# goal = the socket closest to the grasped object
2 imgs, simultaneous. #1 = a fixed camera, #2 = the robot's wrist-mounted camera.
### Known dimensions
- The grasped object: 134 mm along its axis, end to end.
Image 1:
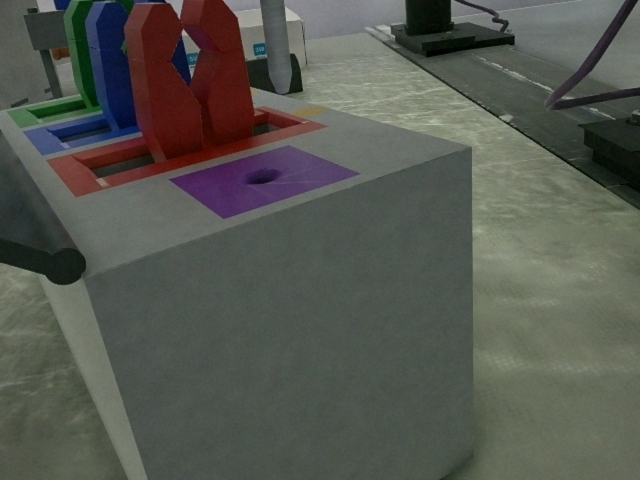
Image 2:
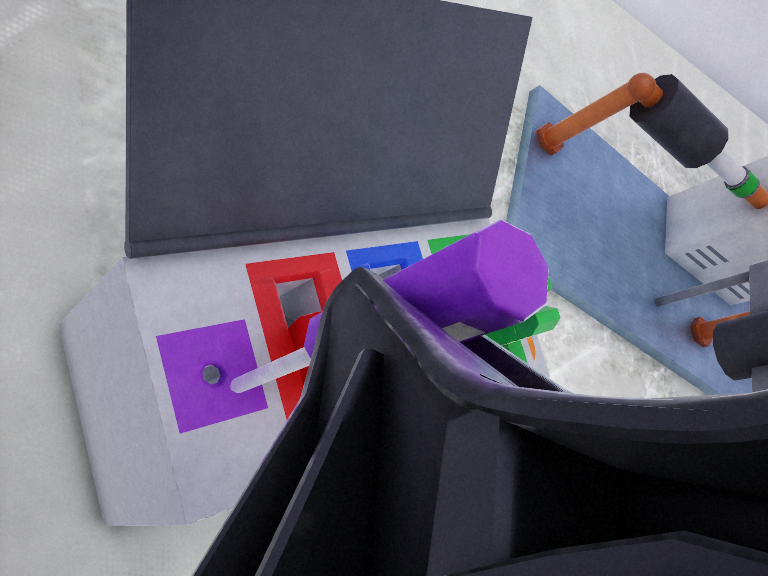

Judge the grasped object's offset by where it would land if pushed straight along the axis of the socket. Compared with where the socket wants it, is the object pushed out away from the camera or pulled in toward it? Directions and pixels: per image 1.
Pushed out
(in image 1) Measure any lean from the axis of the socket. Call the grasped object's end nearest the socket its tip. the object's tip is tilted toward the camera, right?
no
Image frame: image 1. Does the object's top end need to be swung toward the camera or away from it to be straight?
The top end needs to be swung away from the camera.
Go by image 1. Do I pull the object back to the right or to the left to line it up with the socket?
left
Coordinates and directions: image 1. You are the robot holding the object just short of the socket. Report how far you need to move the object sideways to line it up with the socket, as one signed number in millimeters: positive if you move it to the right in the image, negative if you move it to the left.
-7.8 mm
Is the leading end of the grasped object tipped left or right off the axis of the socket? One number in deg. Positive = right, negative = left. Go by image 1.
-1
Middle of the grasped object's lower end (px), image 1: (282, 92)
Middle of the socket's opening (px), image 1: (260, 176)
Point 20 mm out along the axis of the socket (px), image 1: (247, 91)
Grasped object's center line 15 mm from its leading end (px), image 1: (274, 22)
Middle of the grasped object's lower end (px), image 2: (233, 387)
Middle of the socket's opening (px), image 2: (213, 373)
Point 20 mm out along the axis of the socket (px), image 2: (237, 362)
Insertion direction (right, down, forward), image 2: [-0.58, 0.27, 0.77]
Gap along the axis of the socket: 18.6 mm
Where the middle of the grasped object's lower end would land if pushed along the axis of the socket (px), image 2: (211, 395)
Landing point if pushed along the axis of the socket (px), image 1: (293, 171)
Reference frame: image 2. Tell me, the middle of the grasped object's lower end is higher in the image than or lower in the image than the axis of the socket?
Lower
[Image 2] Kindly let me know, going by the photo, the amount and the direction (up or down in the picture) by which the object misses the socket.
Down, 6.9 mm
